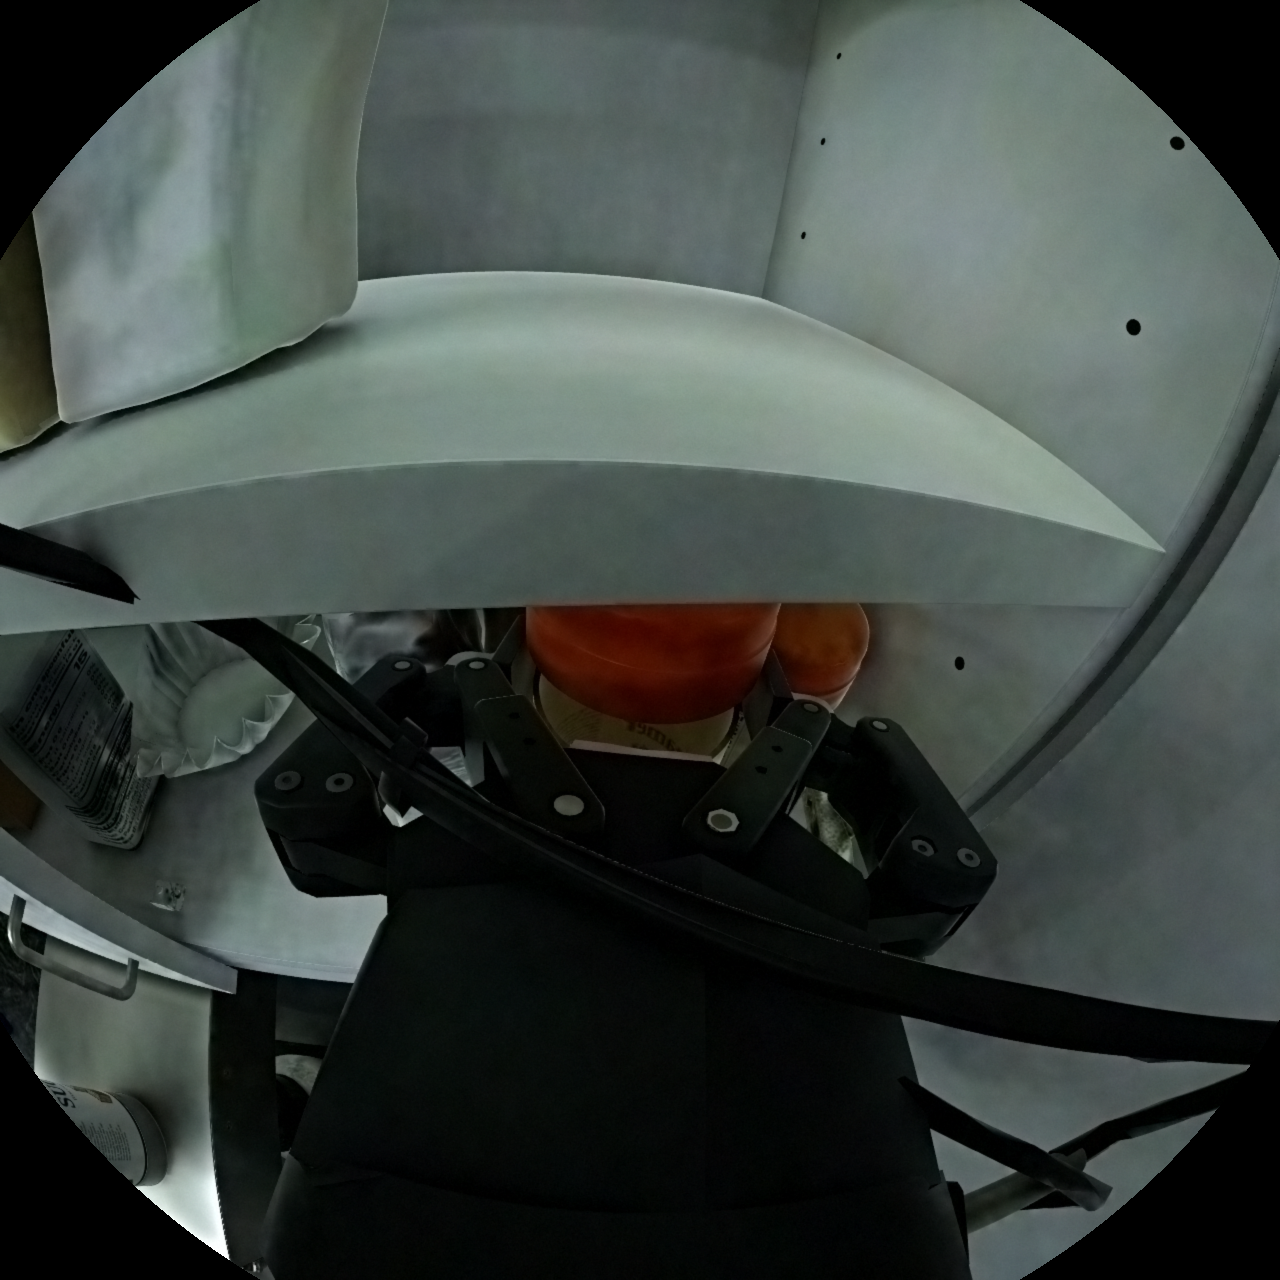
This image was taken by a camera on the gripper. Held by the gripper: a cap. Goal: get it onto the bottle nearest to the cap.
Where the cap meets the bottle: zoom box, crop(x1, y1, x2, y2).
crop(390, 450, 800, 860)
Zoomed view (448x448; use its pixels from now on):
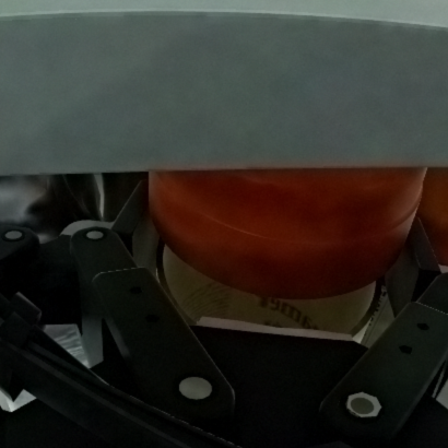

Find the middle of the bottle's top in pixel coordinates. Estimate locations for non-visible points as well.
(270, 258)

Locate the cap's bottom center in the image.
(279, 203)

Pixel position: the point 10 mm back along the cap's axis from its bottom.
(284, 175)

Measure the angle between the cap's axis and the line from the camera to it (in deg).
53.7 degrees

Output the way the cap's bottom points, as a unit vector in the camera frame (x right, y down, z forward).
[-0.14, 0.79, 0.60]

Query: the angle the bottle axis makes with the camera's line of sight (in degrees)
41.4 degrees

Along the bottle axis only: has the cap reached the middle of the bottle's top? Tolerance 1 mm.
no

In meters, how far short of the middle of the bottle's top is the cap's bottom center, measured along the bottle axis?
0.0163 m

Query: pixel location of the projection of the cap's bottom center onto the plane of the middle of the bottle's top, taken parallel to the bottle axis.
(271, 242)

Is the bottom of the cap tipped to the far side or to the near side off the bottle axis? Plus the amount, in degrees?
near side, 6.6 degrees

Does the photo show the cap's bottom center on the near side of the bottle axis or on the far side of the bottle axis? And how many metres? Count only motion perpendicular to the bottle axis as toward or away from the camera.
far side, 0.0069 m

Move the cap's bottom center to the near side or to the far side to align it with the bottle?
near side

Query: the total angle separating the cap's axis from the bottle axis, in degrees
6.6 degrees
